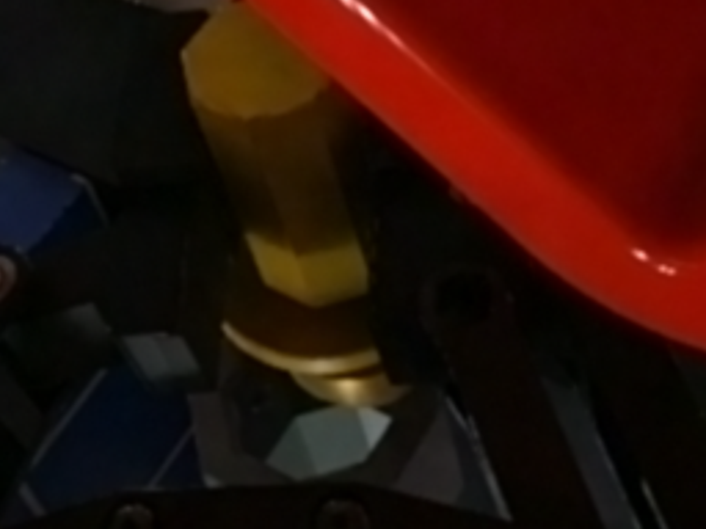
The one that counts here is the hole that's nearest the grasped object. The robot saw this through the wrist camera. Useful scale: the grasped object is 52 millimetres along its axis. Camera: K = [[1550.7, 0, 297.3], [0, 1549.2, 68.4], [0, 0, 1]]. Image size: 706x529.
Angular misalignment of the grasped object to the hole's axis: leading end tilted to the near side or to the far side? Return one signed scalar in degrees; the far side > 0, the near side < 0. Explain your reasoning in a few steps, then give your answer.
Leading end at [367, 350]
50 mm back along its center line: [270, 65]
If it were straight, that would be at [278, 57]
The difference has a component of 5.0 px to the near side
At about 7.83 px/mm, that's 5.0 / 7.83 = 0.6 mm
Its tail end leans asin(0.6 / 50) = 1° that way, so its leading end points to the far side
So: 1
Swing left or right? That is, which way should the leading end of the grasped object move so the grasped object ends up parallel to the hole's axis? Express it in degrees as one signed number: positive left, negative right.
1
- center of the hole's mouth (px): [311, 395]
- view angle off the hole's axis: 33°
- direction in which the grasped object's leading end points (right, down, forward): [0.21, 0.65, 0.73]
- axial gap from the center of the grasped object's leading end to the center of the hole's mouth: 6.4 mm
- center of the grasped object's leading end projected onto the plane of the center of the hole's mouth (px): [376, 380]
